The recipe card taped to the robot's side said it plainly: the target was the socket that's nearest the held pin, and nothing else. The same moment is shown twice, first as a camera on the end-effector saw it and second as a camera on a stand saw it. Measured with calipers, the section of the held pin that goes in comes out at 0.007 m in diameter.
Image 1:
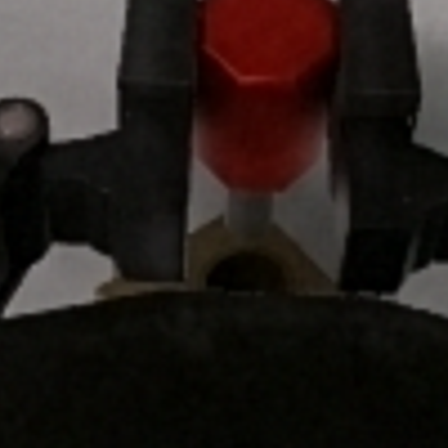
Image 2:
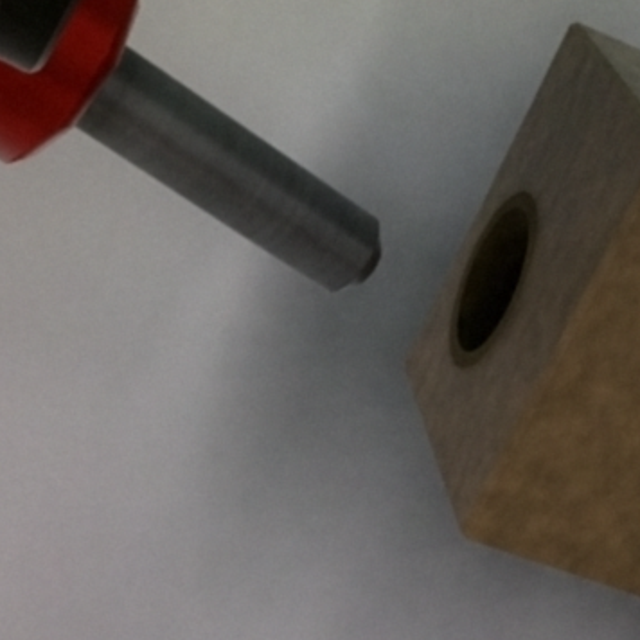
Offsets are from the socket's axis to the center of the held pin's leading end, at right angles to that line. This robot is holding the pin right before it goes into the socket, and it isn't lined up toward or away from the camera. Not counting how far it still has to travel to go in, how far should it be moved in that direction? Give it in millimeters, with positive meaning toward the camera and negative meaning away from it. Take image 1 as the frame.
+4.7 mm
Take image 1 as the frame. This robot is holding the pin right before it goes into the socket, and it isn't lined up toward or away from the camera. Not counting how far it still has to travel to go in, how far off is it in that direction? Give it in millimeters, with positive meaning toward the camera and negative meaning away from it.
-4.7 mm
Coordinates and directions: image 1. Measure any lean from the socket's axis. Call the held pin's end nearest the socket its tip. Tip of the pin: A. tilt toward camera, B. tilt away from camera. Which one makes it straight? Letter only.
A
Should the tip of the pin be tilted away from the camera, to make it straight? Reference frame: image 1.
No
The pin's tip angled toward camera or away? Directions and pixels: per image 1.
away
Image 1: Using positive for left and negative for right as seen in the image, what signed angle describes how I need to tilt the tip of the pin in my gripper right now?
-3.7°
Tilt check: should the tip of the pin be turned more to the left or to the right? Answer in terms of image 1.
right
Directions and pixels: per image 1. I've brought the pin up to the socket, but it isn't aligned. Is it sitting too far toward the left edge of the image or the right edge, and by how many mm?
The right edge, 0.7 mm
